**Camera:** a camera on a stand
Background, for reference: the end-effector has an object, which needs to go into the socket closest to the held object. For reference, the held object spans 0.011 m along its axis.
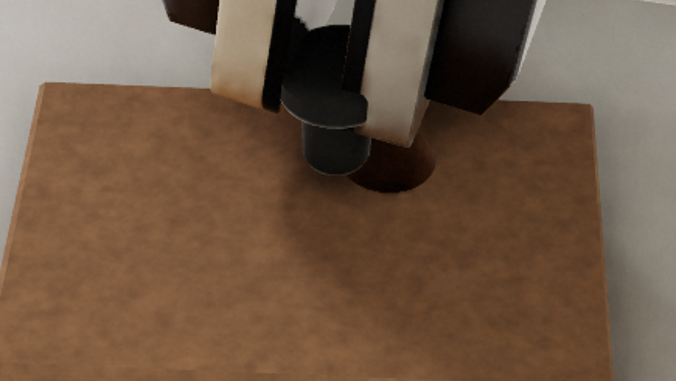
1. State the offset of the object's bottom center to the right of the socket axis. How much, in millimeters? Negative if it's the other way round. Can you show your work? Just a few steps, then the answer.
Bottom at x=336, y=156, socket at x=387, y=157
Gap along the axis ≈ 0.6 mm
Pushed straight in, it lands at x=336, y=161
Its miss has a component of 51.3 px to the left
Scale that way ≈ 11.28 px/mm
Offset = 51.3 / 11.28 = 4.5 mm
Final answer: -4.5
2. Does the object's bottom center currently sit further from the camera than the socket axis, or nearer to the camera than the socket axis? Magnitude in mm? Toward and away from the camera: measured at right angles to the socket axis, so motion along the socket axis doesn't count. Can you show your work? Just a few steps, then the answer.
Bottom at x=336, y=156, socket at x=387, y=157
Gap along the axis ≈ 0.6 mm
Pushed straight in, it lands at x=336, y=161
Its miss has a component of 5.4 px nearer to the camera
Scale that way ≈ 7.62 px/mm
Offset = 5.4 / 7.62 = 0.7 mm
Final answer: 0.7 mm nearer
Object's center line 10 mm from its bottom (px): x=337, y=70
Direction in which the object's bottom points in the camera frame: [-0.02, 0.65, 0.76]
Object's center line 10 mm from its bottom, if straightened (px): x=338, y=68
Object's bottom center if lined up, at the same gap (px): x=388, y=153
